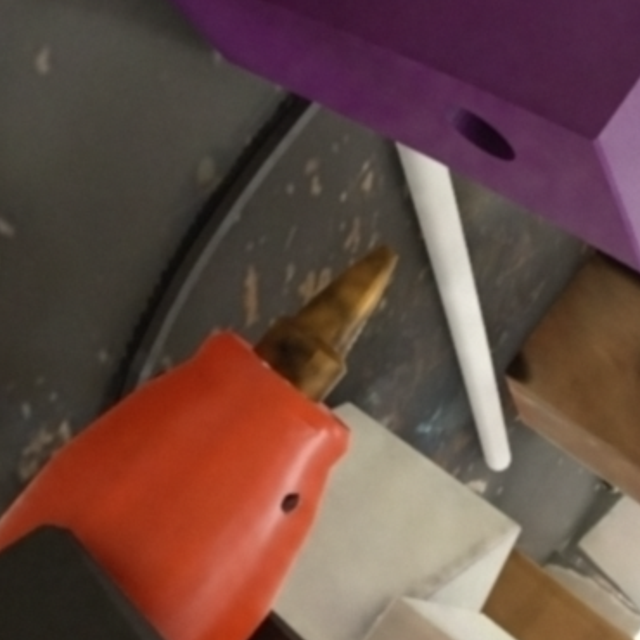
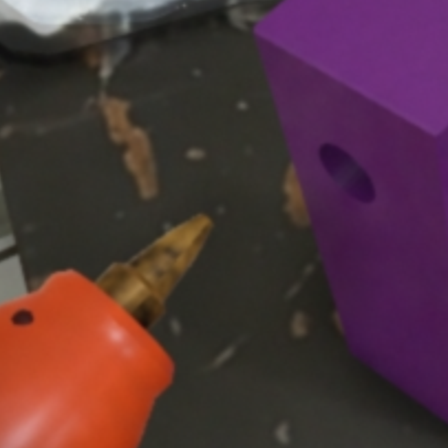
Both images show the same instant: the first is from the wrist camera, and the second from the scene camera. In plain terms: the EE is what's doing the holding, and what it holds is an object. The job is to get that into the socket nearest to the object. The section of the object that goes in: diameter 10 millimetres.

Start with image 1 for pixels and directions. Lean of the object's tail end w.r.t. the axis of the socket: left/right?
Left
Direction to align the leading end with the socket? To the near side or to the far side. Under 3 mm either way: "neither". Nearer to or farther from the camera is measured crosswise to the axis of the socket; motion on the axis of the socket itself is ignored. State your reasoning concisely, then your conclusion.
Image 1: leading end at [390, 250], socket at [478, 132]
Image 2: leading end at [207, 219], socket at [347, 173]
Let g be the gap along the axis, d the offset away from image 1's camera, and s the offset to the right in image 1
s ≈ -0.1 mm
In image 1 it looks 17.0 mm out along the axis: 0.96 g + 0.29 d = 17.0
In image 2 it looks -9.2 mm across the axis (down is positive): 1.0 d = -9.2
Solving: g = 20.5 mm, d = -9.2 mm
So: Far side
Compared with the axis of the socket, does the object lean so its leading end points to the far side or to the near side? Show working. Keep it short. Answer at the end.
If it were straight, the object would be seen about 81° from end-on
It's seen about 83° from end-on
Its tail end leans 83 - 81 = 2° to the far side, so its leading end points to the near side
So: Near side
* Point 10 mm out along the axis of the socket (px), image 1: [433, 193]
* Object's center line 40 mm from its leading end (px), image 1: [171, 515]
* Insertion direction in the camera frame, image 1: [0.60, -0.80, -0.06]
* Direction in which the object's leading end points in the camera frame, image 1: [0.64, -0.77, -0.09]
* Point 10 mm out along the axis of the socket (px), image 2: [301, 217]
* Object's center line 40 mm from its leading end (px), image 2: [7, 422]
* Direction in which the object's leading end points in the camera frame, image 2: [0.66, -0.72, 0.20]
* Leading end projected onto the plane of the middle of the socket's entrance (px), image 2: [304, 128]
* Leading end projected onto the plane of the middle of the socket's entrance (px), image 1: [491, 114]
